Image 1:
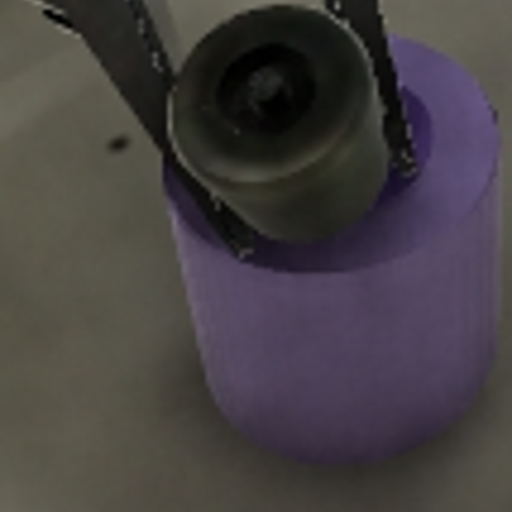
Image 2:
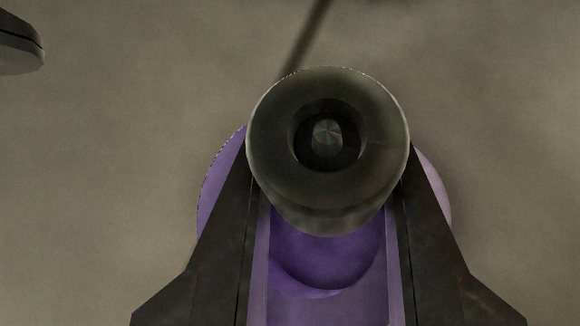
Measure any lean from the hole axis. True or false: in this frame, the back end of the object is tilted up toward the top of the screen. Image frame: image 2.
True

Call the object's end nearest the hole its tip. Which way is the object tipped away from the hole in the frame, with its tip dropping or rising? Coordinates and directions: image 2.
dropping

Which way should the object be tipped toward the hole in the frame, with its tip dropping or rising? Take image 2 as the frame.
rising

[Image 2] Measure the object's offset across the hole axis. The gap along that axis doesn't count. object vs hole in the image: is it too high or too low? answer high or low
high

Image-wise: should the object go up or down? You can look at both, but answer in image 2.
Down

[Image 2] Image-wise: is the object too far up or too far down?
Too far up

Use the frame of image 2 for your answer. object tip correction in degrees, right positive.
14

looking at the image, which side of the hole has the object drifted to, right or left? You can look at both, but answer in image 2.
right

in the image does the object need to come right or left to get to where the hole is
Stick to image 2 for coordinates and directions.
left

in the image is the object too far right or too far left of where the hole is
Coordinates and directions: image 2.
too far right
